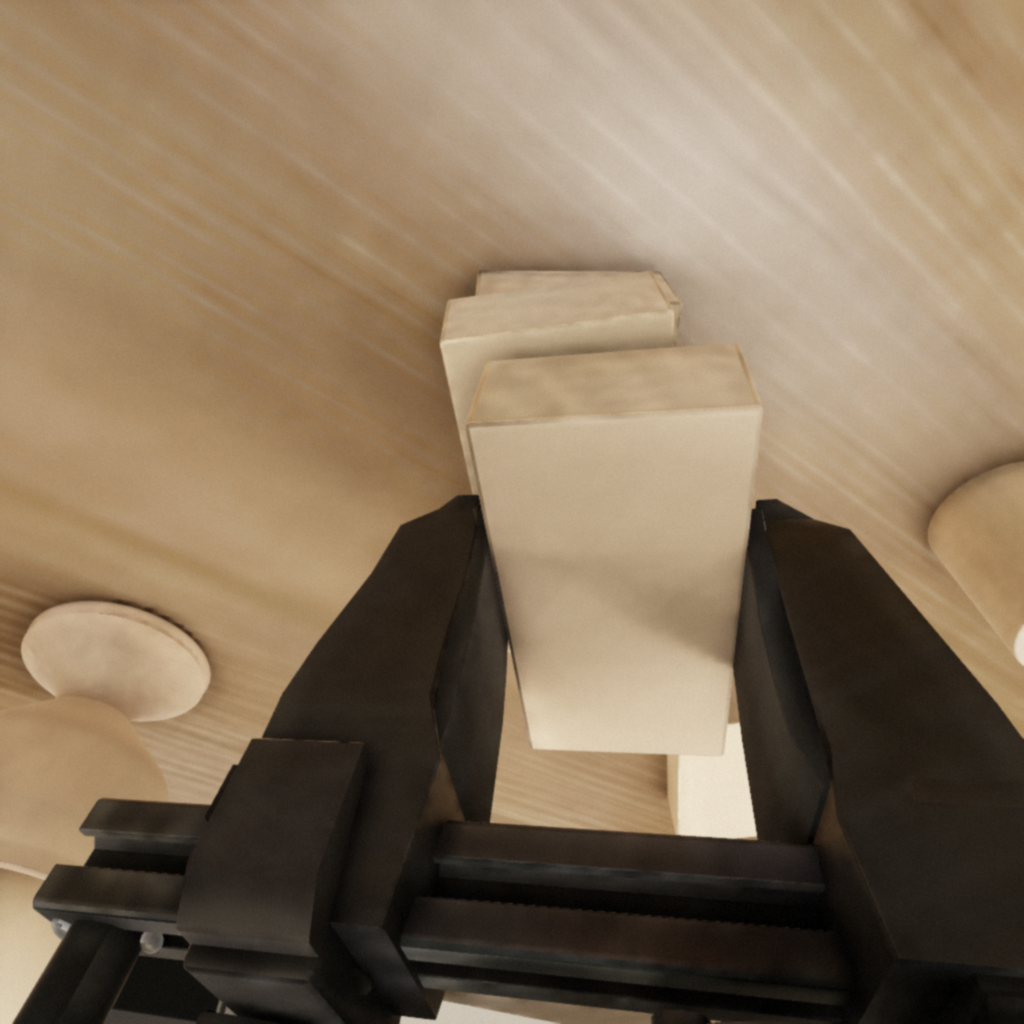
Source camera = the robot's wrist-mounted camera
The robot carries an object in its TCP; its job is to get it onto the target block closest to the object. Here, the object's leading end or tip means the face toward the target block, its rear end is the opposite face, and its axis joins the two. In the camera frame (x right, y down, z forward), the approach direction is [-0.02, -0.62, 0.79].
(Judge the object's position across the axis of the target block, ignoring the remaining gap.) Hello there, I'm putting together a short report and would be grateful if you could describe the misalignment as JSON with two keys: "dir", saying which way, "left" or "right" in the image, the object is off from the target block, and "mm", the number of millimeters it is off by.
{"dir": "right", "mm": 5.4}
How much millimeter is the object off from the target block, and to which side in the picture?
5.4 mm to the right
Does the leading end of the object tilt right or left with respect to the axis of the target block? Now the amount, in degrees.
right, 8 degrees
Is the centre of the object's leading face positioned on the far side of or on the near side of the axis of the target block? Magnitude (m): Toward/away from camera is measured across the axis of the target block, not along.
far side, 0.0022 m
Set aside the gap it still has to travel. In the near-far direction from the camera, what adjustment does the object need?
Move it nearer the camera.
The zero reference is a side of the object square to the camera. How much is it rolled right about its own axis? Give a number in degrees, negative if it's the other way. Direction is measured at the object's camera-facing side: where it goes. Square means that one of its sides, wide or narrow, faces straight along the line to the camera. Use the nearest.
-2
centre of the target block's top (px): [574, 515]
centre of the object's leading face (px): [617, 544]
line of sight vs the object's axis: 41 degrees
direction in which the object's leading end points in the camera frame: [0.12, -0.61, 0.78]
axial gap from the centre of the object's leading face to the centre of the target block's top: 0.0055 m
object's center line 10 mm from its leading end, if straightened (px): [628, 593]
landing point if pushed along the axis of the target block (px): [612, 520]
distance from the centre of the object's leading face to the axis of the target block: 0.0058 m
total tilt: 8 degrees
